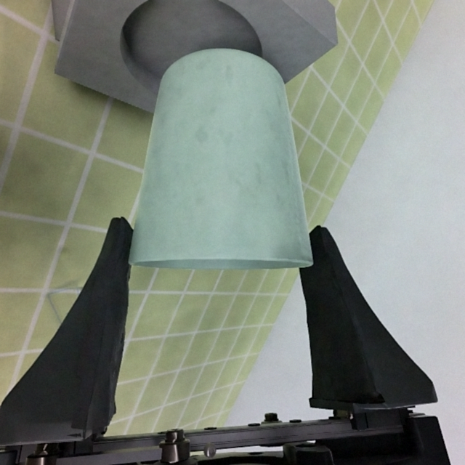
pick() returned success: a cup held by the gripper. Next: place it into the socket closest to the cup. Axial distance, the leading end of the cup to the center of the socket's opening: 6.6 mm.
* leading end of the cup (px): [222, 88]
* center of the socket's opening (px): [193, 61]
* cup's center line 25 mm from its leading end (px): [222, 138]
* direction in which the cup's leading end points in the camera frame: [0.00, -0.99, 0.16]
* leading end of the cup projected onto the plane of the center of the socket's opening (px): [222, 76]
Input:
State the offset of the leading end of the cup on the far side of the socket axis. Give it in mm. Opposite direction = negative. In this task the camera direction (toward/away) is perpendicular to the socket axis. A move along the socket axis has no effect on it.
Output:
7.8
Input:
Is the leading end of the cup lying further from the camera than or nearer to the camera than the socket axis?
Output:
further
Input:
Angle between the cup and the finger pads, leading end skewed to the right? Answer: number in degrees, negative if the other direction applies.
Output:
0
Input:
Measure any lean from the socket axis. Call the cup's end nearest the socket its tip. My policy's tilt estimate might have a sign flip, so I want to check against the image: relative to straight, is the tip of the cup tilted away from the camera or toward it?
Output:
The tip is tilted toward the camera.
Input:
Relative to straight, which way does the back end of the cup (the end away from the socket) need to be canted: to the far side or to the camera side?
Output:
Camera side
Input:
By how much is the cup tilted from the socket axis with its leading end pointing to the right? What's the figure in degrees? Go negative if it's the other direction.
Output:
-1
